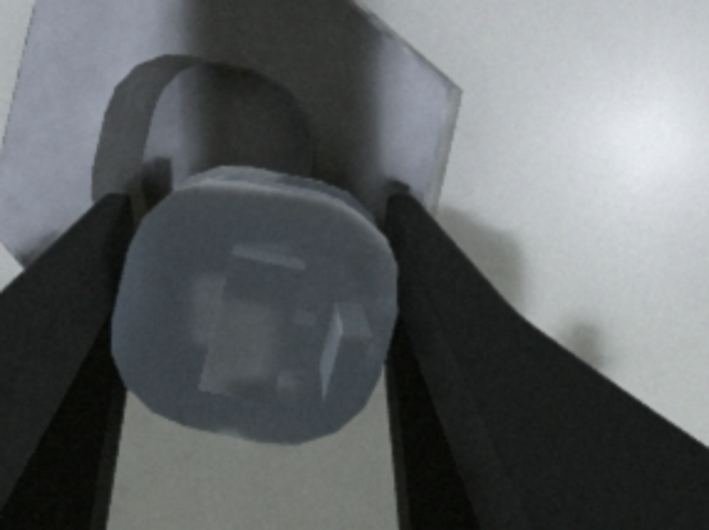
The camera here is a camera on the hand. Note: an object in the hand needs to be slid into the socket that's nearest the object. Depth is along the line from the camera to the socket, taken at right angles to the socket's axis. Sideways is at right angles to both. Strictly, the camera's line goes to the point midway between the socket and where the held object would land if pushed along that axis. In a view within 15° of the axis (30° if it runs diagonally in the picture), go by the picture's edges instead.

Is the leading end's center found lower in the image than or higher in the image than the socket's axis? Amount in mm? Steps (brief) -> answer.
Leading end at (260, 282), socket at (197, 169)
Gap along the axis ≈ 8.3 mm
Pushed straight in, it lands at (276, 271)
Its miss has a component of 124.7 px toward the bottom of the picture
Scale that way ≈ 6.76 px/mm
Offset = 124.7 / 6.76 = 18.4 mm
Answer: lower, 18.4 mm
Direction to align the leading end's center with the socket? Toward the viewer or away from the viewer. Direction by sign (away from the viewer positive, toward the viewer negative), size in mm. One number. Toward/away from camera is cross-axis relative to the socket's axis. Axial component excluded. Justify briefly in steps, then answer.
Leading end at (260, 282), socket at (197, 169)
Gap along the axis ≈ 8.3 mm
Pushed straight in, it lands at (276, 271)
Its miss has a component of 32.3 px toward the viewer
Scale that way ≈ 6.54 px/mm
Offset = 32.3 / 6.54 = 4.9 mm
Answer: 4.9
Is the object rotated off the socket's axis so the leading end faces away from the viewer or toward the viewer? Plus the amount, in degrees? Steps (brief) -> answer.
Leading end at (260, 282)
30 mm back along its center line: (249, 344)
If it were straight, that would be at (181, 335)
The difference has a component of 55.7 px toward the viewer
At about 9.08 px/mm, that's 55.7 / 9.08 = 6.1 mm
Its back end leans asin(6.1 / 30) = 12° that way, so its leading end points away from the viewer
Answer: away, 12 deg
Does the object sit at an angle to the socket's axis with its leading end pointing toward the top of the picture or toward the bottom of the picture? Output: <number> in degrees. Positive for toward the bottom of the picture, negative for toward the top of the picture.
-6
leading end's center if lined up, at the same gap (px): (177, 172)
